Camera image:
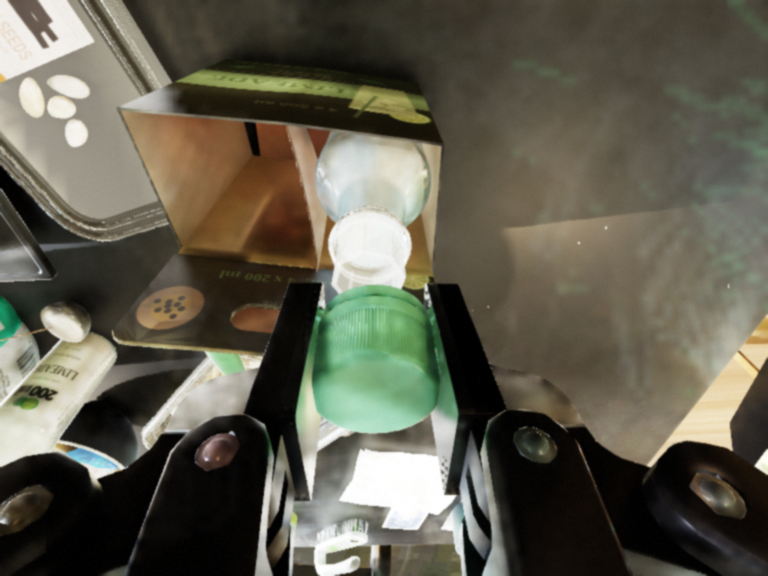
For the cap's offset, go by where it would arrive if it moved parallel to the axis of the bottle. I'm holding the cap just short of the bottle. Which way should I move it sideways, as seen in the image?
Left.

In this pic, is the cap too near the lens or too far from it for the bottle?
Too near
